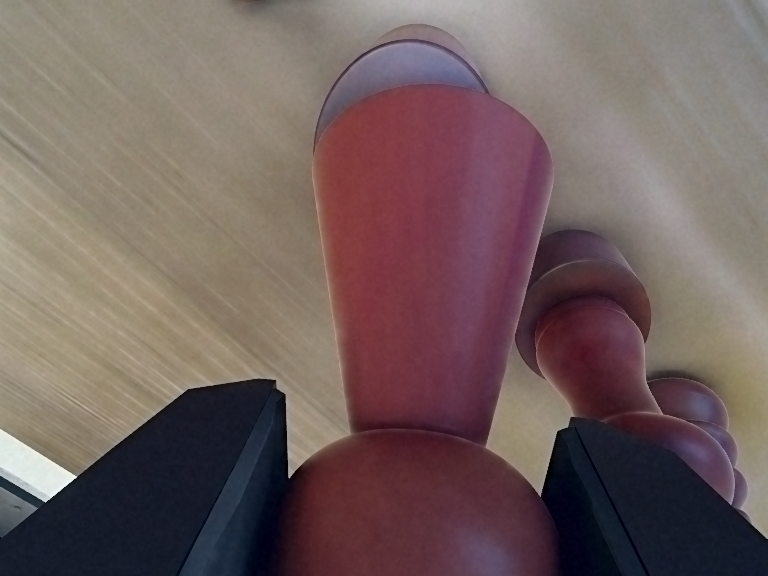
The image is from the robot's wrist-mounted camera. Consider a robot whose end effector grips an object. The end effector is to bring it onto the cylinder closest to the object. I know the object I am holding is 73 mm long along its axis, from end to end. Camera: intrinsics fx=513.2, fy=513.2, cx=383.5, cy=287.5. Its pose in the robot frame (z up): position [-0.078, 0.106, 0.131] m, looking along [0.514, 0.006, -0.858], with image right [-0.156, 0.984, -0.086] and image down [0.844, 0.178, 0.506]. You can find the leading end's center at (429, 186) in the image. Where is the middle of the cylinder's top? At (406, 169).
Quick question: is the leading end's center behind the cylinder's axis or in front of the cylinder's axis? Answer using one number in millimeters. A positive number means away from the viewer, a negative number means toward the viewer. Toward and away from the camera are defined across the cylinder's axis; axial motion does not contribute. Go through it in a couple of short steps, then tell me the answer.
Leading end at (429, 186), cylinder at (406, 169)
Gap along the axis ≈ 9.7 mm
Pushed straight on, it lands at (430, 168)
Its miss has a component of 2.4 px toward the viewer
Scale that way ≈ 5.43 px/mm
Offset = 2.4 / 5.43 = 0.4 mm
Final answer: -0.4

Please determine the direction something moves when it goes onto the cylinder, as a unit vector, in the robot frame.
[0.00, 0.00, -1.00]

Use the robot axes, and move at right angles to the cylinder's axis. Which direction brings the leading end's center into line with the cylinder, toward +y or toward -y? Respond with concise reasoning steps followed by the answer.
Move to the right ≈ -4.2 mm, along [-0.10, 1.00, 0.00]
Move away from the viewer ≈ 0.4 mm, along [1.00, 0.10, 0.00]
y: -4.2 × 1.0 + 0.4 × 0.1 = -4.2 mm
Final answer: -y

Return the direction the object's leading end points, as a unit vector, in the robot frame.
[-0.44, -0.04, -0.90]

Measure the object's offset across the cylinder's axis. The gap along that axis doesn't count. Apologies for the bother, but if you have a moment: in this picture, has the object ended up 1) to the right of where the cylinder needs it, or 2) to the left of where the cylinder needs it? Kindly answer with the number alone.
1

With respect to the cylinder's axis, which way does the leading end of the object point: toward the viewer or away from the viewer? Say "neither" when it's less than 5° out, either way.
toward

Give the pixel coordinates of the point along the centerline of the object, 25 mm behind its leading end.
(419, 318)

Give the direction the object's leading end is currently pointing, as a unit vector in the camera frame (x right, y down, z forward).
[0.10, -0.83, 0.55]

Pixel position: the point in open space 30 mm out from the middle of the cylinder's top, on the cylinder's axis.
(395, 239)

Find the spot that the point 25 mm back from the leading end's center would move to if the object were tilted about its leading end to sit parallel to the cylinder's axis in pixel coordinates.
(427, 255)
